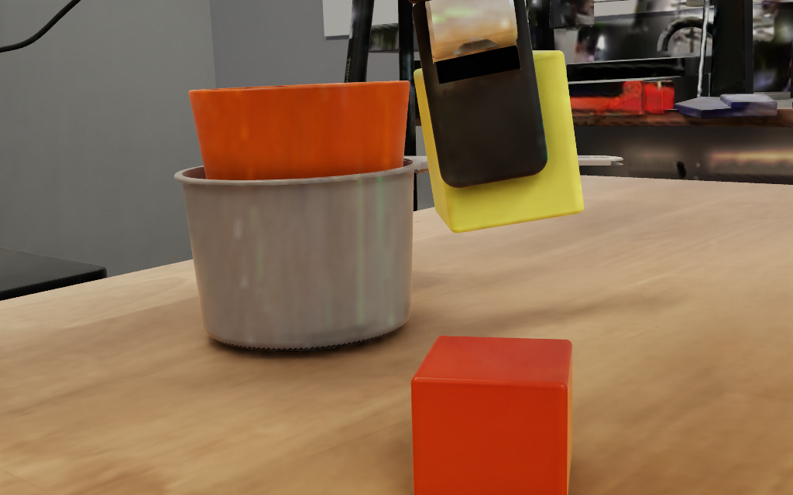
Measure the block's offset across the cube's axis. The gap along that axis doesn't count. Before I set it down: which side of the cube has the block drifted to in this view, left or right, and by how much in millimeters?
Right, 2.9 millimeters
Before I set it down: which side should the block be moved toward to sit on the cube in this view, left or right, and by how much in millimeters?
Left, 2.9 millimeters
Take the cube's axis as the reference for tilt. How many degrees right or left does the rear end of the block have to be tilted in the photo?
7° right.
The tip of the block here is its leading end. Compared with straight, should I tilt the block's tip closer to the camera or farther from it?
Closer to the camera.
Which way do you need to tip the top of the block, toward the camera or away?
away
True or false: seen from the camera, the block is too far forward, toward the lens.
False
